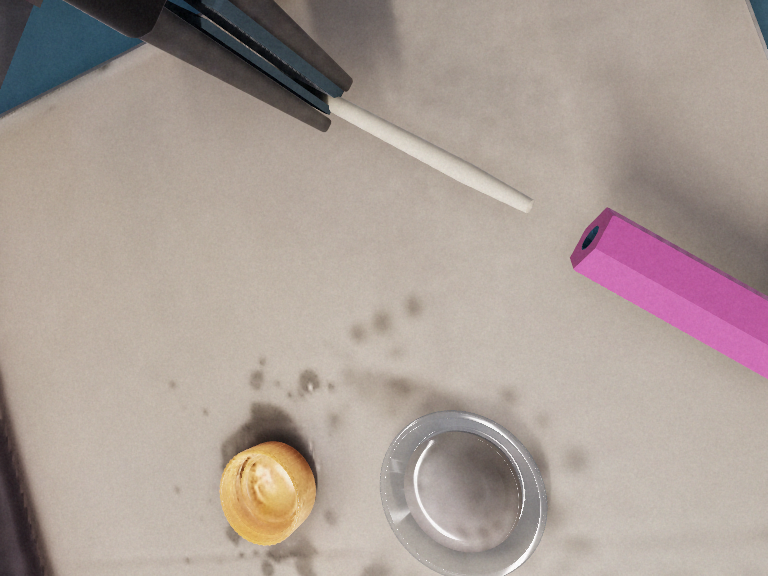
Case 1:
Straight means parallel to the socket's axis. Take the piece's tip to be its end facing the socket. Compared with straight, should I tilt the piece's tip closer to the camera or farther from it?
Farther from the camera.
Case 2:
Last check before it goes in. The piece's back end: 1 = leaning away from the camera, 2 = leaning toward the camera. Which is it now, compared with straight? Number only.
1
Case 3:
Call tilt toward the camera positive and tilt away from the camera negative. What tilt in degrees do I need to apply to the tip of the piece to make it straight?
-26°
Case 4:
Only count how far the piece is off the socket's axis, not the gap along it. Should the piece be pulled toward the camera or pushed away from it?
pushed
